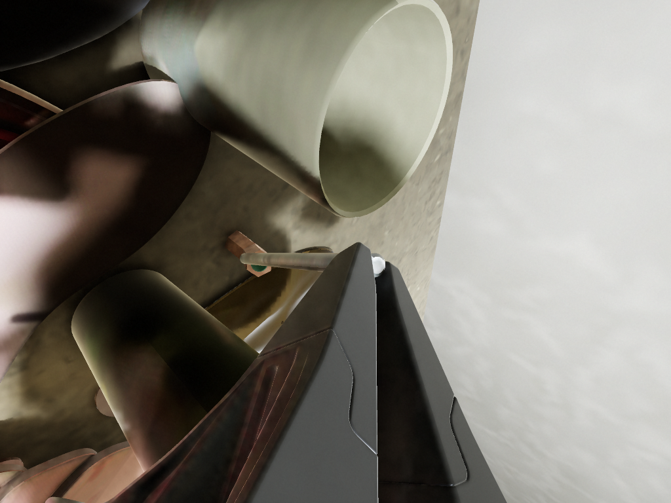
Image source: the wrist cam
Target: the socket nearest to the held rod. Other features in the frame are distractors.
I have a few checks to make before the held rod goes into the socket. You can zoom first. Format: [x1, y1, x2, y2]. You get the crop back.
[190, 210, 290, 310]
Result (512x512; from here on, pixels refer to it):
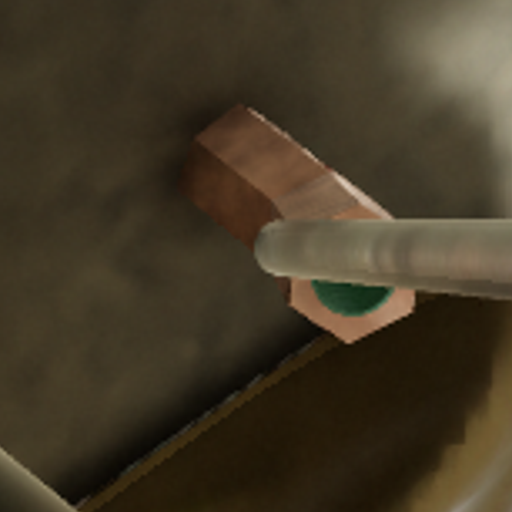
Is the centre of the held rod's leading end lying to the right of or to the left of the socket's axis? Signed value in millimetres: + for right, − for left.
-8
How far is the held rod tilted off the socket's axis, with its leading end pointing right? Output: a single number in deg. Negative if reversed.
-9
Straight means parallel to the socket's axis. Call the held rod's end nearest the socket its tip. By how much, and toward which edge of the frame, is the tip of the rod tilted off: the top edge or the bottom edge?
7° toward the bottom edge
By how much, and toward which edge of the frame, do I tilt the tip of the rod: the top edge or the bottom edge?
7° toward the top edge
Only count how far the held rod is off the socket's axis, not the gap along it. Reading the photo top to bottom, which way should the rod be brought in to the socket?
Toward the bottom
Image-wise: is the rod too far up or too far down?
Too far up
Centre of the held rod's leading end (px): (279, 247)
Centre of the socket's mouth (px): (354, 274)
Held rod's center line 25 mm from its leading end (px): (340, 250)
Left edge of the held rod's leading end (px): (251, 249)
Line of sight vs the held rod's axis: 14°
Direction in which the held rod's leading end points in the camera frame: [-0.45, 0.00, 0.89]
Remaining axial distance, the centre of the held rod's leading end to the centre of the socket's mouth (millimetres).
Unclear when looking along the axis: about 0 to 5 mm. A look from the side would settle it.
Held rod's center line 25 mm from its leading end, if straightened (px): (300, 283)
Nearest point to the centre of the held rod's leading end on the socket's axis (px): (356, 276)
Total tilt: 12°
